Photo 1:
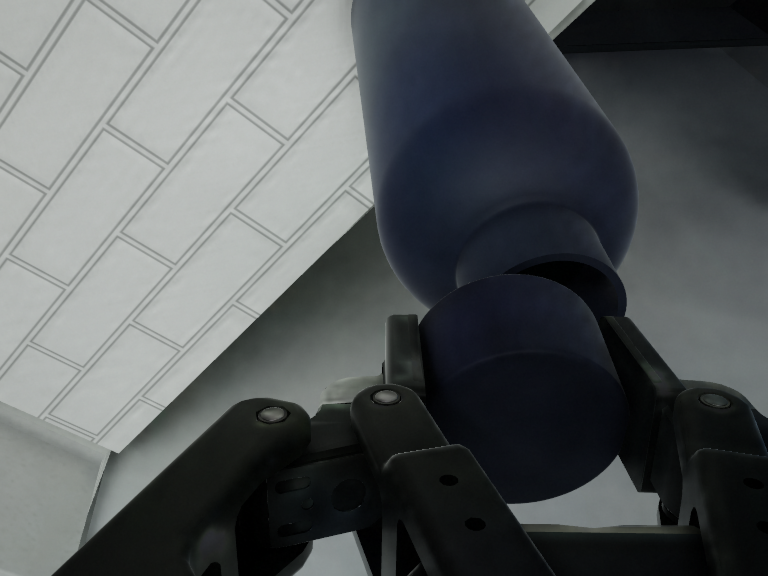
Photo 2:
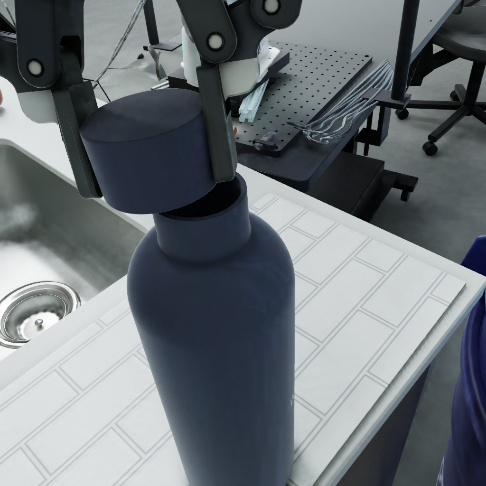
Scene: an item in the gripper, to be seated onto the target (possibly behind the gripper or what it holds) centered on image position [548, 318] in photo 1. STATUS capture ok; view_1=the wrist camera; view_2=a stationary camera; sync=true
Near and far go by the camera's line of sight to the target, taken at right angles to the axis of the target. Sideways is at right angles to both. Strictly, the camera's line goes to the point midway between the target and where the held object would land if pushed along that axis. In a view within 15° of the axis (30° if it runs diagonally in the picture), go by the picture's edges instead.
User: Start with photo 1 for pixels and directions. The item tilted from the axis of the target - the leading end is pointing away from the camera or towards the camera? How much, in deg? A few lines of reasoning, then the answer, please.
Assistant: Leading end at (504, 351)
20 mm back along its center line: (517, 412)
If it were straight, that would be at (524, 417)
The difference has a component of 6.1 px towards the camera
At about 3.25 px/mm, that's 6.1 / 3.25 = 1.9 mm
Its back end leans asin(1.9 / 20) = 5° that way, so its leading end points away from the camera
So: away, 5 degrees
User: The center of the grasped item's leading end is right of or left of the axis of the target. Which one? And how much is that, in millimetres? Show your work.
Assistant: Leading end at (504, 351), target at (548, 318)
Gap along the axis ≈ 7.0 mm
Pushed straight on, it lands at (498, 330)
Its miss has a component of 51.8 px left
Scale that way ≈ 4.35 px/mm
Offset = 51.8 / 4.35 = 11.9 mm
So: left, 11.9 mm
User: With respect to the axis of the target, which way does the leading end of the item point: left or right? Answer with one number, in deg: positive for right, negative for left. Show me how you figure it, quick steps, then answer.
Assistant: Leading end at (504, 351)
20 mm back along its center line: (517, 412)
If it were straight, that would be at (524, 417)
The difference has a component of 5.0 px left
At about 4.92 px/mm, that's 5.0 / 4.92 = 1.0 mm
Its back end leans asin(1.0 / 20) = 3° that way, so its leading end points right
So: +3
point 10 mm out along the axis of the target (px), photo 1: (559, 347)
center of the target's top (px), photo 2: (197, 190)
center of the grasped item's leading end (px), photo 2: (162, 181)
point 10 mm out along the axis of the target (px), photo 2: (194, 167)
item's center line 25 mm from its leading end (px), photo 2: (144, 116)
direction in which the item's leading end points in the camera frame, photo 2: [0.15, 0.78, 0.60]
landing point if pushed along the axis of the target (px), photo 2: (166, 197)
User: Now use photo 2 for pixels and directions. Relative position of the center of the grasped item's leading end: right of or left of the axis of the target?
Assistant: left
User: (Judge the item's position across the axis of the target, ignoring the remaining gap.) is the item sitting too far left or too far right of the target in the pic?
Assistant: too far left
